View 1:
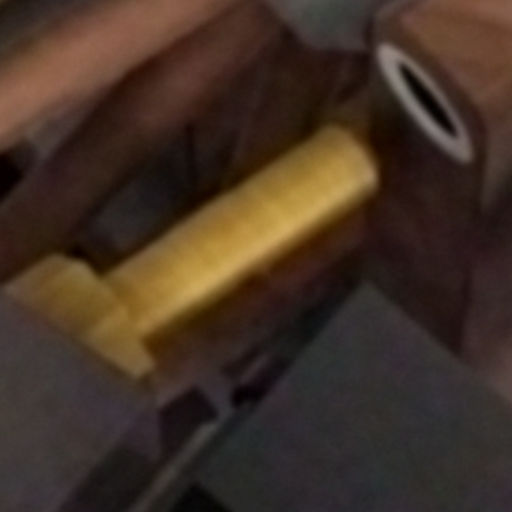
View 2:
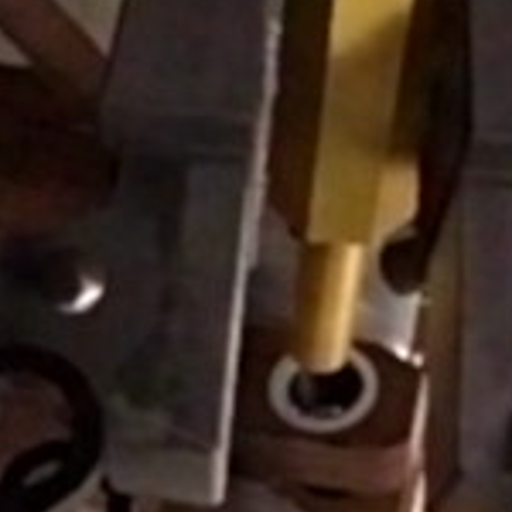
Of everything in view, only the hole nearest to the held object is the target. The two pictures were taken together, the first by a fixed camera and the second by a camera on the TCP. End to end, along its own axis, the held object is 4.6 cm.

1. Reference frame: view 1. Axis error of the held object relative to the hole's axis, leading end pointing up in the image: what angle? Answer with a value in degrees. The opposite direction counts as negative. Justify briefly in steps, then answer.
Leading end at x=362, y=152
20 mm back along its center line: x=107, y=324
If it were straight, that would be at x=110, y=346
The difference has a component of 19.2 px up in the image
At about 16.44 px/mm, that's 19.2 / 16.44 = 1.2 mm
Its tail end leans asin(1.2 / 20) = 3° that way, so its leading end points down in the image
So: -3
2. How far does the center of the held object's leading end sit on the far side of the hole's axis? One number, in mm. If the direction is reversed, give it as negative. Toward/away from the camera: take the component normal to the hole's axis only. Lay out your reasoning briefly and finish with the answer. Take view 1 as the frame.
View 1: leading end at x=362, y=152, hole at x=426, y=102
View 2: leading end at x=317, y=352, hole at x=323, y=386
Let g be the gap along the axis, d the offset away from view 1's camera, and s the offset downward in view 1
s ≈ 0.0 mm
In view 1 it looks 5.0 mm out along the axis: 0.98 g + 0.22 d = 5.0
In view 2 it looks 0.0 mm across the axis (right is positive): -0.82 d - 0.57 s = 0.0
Solving: g = 5.1 mm, d = 0.0 mm
So: 0.0
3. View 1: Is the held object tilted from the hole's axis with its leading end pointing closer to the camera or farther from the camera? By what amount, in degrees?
Farther, 9°
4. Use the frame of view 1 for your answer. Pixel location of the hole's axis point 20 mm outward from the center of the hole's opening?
x=175, y=295
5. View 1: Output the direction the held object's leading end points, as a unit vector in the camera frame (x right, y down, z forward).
[0.81, -0.51, 0.30]
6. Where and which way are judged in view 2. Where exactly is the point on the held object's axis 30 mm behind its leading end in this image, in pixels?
x=355, y=84
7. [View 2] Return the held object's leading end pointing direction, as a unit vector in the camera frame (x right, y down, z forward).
[-0.06, 0.78, 0.62]
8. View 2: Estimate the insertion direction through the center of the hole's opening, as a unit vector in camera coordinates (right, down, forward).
[0.11, 0.79, 0.60]
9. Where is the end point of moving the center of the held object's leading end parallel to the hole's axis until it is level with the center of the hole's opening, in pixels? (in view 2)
x=323, y=387
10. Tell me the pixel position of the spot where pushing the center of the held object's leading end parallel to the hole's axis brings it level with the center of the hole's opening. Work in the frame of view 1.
x=426, y=102
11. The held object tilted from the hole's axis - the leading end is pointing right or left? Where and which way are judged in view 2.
Left
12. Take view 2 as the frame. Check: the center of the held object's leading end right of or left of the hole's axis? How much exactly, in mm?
0.0 mm
